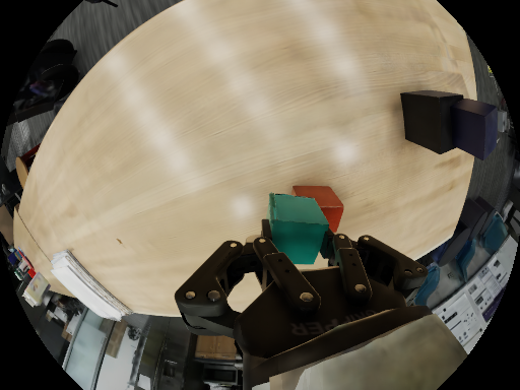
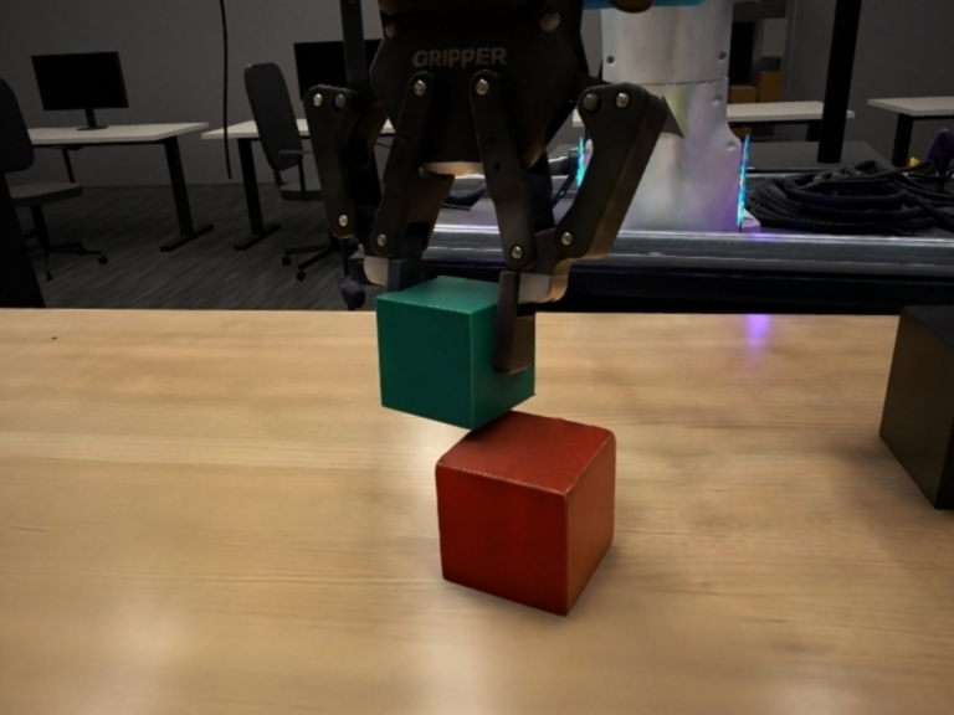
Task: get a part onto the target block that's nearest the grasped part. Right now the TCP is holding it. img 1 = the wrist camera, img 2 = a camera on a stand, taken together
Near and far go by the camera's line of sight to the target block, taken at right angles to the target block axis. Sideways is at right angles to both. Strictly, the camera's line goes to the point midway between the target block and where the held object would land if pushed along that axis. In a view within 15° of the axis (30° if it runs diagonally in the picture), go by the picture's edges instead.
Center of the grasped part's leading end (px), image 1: [288, 215]
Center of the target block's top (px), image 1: [319, 225]
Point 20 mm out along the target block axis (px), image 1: [324, 237]
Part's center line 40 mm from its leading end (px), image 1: [295, 240]
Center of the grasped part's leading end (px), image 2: [459, 401]
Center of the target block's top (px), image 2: [527, 444]
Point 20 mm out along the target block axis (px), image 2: [527, 394]
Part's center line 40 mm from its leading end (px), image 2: [458, 304]
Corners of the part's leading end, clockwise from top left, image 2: [379, 407], [447, 375], [537, 395], [474, 433]
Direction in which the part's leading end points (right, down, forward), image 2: [0.01, 0.95, 0.31]
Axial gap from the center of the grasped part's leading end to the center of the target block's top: 3.1 mm
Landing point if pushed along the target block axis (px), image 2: [460, 408]
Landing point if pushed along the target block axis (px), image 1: [287, 213]
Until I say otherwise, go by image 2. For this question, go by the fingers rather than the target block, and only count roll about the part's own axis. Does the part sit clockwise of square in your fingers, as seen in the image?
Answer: Yes
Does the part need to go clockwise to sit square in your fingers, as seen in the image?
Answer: No
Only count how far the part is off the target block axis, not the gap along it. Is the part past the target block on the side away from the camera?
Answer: Yes
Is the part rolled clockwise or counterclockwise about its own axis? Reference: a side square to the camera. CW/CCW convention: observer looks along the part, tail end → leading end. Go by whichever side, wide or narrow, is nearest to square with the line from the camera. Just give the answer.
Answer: Clockwise
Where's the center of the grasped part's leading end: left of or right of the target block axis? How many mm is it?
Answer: Left, 25.4 mm
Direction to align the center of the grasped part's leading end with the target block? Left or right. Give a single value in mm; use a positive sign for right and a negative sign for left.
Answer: 25.4
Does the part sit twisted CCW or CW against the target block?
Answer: It sits twisted 6° CW.
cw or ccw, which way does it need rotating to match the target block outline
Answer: ccw
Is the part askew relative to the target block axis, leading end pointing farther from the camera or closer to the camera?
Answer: Closer
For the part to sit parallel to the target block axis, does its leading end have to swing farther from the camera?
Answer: Yes
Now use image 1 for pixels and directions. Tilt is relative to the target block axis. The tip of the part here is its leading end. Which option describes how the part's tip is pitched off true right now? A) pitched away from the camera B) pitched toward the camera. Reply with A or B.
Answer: A
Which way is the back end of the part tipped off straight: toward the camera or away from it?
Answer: The back end is tipped toward the camera.
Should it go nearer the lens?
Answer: No
